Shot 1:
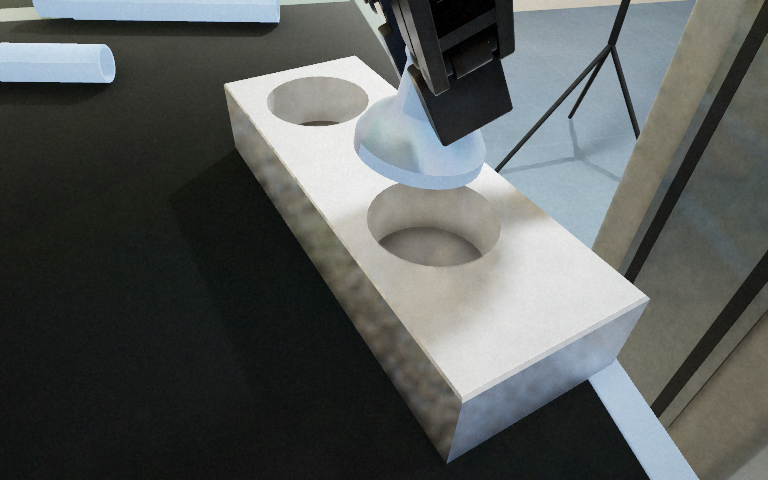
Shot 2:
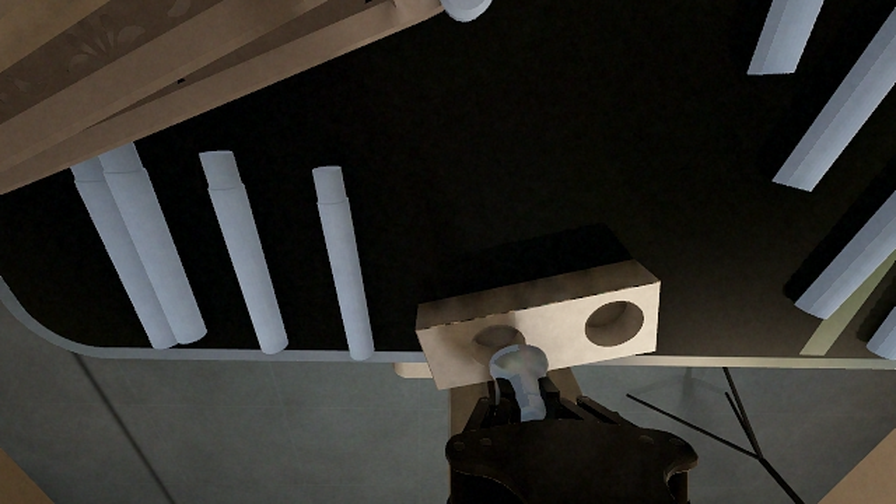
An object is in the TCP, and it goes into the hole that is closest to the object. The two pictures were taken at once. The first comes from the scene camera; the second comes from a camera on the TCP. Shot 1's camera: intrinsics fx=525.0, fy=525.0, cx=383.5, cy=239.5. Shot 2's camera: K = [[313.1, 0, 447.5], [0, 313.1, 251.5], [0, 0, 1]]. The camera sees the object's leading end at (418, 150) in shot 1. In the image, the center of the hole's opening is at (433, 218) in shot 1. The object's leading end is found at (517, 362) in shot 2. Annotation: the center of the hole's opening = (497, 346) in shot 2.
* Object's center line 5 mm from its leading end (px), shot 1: (422, 134)
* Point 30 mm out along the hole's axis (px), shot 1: (445, 124)
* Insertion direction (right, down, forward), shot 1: [-0.03, 0.73, 0.69]
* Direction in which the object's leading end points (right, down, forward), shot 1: [-0.17, 0.75, 0.64]
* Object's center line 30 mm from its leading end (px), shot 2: (529, 411)
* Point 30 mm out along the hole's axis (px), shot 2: (505, 383)
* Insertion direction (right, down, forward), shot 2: [-0.01, -0.44, 0.90]
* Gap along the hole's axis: 1.66 cm
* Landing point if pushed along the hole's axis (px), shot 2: (512, 343)
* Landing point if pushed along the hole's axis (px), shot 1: (413, 199)
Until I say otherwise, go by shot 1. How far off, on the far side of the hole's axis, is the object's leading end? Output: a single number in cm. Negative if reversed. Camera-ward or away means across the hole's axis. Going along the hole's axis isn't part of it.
+0.77
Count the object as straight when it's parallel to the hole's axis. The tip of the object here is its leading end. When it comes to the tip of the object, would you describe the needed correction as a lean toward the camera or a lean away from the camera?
Away
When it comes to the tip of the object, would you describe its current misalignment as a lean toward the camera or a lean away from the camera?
Toward
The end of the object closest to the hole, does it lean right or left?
It leans left.
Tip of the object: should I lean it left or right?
Right.
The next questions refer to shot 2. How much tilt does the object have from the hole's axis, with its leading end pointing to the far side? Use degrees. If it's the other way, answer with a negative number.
-8.3
